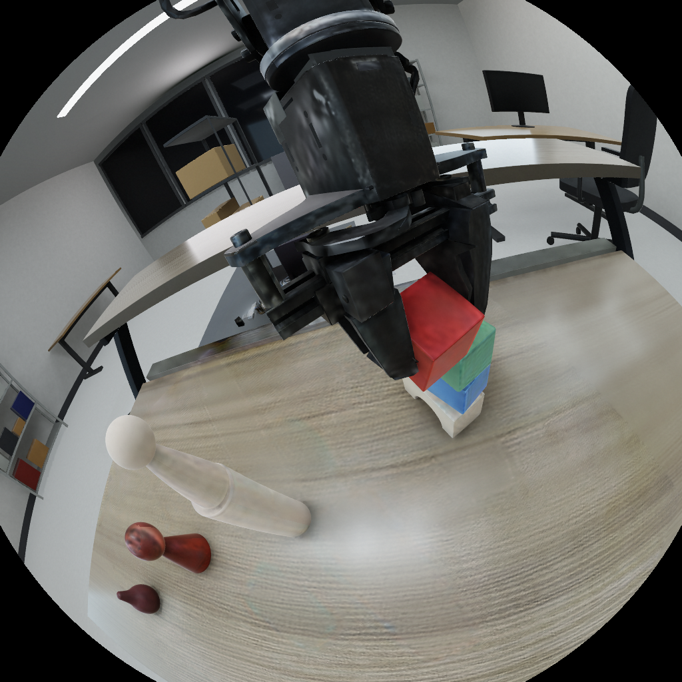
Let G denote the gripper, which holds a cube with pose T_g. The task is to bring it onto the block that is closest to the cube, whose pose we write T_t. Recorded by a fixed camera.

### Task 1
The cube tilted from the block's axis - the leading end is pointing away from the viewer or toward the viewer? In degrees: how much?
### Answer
away, 12 deg
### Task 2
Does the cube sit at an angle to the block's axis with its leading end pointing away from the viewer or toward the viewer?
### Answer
away
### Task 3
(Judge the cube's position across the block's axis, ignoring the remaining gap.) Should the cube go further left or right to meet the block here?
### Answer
right
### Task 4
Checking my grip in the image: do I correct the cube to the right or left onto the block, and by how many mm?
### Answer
Right, 8.6 mm
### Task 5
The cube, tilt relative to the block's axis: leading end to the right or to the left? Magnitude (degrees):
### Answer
left, 11 deg
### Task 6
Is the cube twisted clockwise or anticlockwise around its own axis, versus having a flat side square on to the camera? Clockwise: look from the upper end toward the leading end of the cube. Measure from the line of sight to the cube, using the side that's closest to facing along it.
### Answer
clockwise
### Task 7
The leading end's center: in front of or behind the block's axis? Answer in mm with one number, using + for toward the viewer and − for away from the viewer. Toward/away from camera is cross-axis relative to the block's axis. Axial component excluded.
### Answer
28.0
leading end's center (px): (425, 350)
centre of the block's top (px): (438, 316)
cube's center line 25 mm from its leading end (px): (432, 318)
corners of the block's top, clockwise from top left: (386, 308), (421, 284), (497, 327), (460, 361)
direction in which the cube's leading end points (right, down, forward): [0.16, 0.52, 0.84]
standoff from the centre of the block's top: 6.2 mm
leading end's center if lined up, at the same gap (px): (437, 307)
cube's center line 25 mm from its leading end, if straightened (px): (418, 308)
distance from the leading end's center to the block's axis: 29.3 mm
